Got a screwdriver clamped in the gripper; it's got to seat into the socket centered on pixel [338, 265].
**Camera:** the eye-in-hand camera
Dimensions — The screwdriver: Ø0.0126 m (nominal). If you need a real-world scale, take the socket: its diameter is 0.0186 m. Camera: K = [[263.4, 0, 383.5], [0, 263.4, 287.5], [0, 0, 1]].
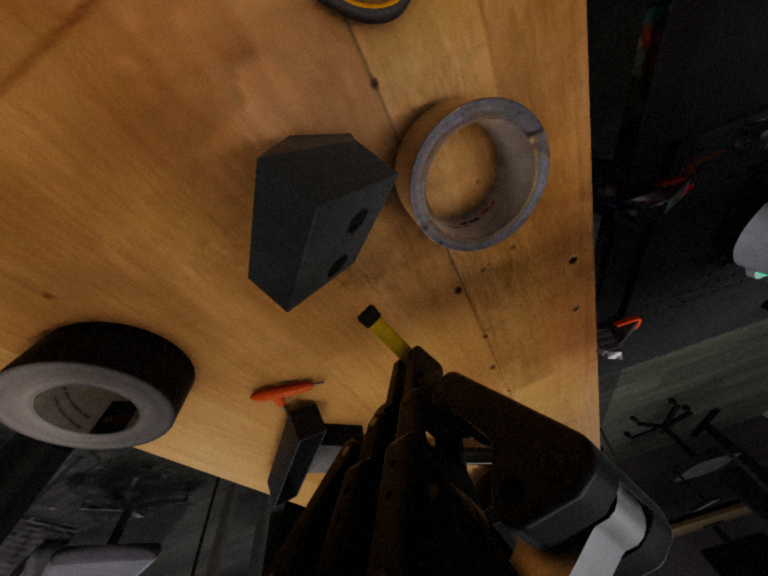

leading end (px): [363, 310]
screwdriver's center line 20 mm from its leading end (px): [387, 335]
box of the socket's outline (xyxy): [327, 254, 347, 277]
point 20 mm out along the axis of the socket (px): [361, 285]
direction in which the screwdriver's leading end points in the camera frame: [-0.70, -0.72, -0.04]
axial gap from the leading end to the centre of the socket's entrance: 32.4 mm
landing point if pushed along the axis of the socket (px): [322, 275]
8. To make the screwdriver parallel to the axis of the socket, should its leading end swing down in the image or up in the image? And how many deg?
down, 5 degrees
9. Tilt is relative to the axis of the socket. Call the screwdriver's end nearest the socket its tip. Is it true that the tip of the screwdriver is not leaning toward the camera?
No
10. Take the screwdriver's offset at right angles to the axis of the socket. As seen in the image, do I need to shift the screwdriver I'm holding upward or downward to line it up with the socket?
upward
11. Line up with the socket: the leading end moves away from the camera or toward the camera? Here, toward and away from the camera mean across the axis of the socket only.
away
